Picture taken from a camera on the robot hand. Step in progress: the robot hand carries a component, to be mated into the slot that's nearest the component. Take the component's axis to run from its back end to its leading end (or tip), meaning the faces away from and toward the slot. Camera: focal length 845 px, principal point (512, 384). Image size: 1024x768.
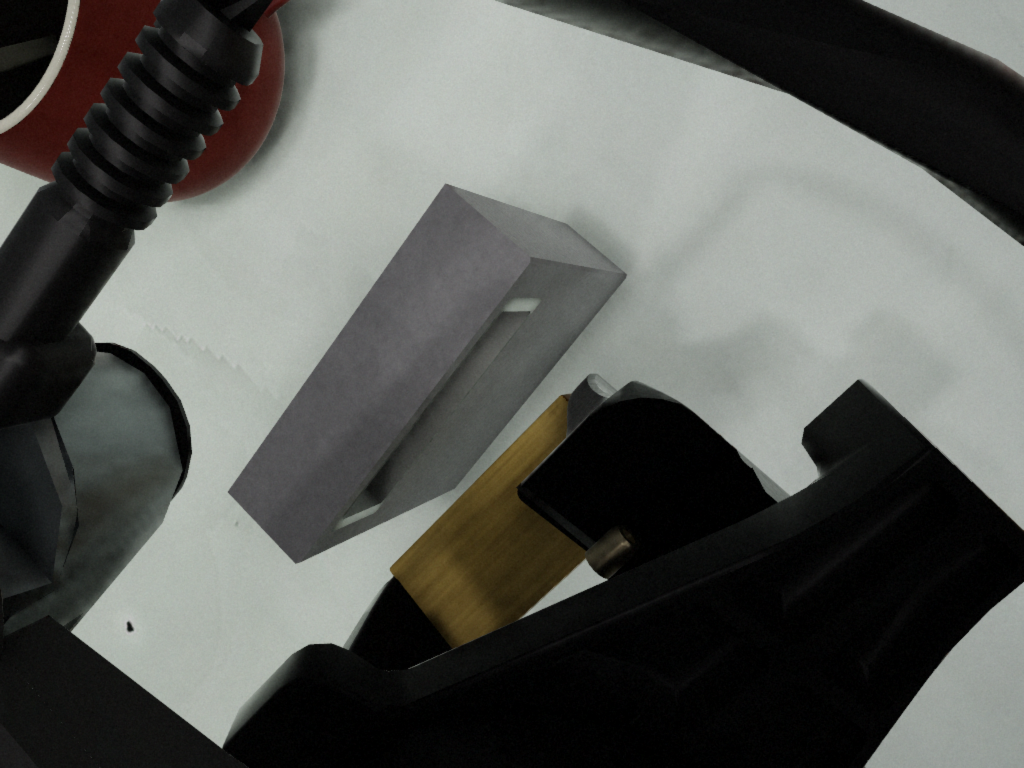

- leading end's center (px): (483, 480)
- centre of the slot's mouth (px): (436, 415)
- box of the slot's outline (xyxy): [341, 311, 531, 520]
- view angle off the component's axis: 81 deg
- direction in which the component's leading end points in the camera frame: [-0.65, -0.72, 0.22]
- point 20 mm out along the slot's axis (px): (499, 475)
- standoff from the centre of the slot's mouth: 0.018 m
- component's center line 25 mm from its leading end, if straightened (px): (566, 559)
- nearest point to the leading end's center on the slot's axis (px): (493, 470)
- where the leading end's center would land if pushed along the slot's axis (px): (427, 426)
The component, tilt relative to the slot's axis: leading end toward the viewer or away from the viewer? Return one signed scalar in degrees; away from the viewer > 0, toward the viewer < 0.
0
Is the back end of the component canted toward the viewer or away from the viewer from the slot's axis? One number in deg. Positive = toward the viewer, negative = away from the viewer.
0
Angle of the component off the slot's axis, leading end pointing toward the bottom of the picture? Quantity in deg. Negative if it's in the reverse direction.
-5
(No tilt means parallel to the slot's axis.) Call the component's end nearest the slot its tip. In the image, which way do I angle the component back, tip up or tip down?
Tip down
